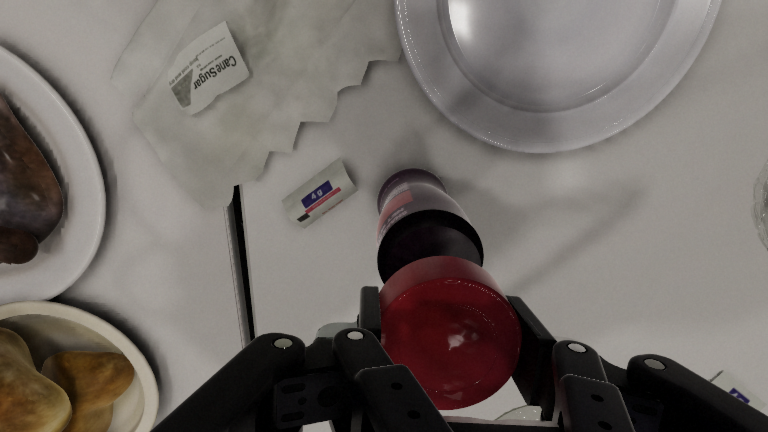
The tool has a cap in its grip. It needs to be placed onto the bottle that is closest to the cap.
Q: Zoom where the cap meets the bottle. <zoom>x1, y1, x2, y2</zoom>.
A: <zoom>300, 190, 530, 420</zoom>
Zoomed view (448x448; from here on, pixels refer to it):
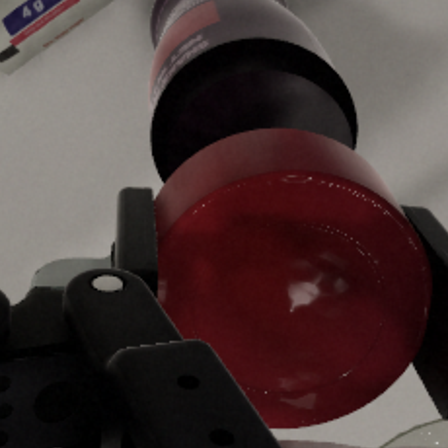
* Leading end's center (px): [272, 249]
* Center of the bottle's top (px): [260, 157]
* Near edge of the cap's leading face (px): [237, 132]
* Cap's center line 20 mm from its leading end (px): [288, 308]
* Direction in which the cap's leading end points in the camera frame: [-0.01, -0.26, 0.96]
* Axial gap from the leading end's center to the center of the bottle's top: 33 mm
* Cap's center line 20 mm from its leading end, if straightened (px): [289, 313]
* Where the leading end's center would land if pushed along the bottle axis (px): [250, 171]
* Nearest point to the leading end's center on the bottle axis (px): [284, 233]
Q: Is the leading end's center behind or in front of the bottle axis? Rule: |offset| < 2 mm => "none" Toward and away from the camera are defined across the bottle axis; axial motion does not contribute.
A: Behind
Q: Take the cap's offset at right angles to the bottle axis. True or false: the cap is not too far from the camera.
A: False
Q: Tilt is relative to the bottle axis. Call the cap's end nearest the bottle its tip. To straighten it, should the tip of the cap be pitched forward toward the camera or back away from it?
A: The tip should be pitched forward toward the camera.
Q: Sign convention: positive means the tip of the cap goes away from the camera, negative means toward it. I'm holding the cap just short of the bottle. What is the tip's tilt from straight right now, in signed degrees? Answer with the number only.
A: 3
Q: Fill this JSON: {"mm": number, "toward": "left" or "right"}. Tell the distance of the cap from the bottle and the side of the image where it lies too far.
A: {"mm": 3, "toward": "left"}
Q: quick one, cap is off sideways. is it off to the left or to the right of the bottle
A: to the left
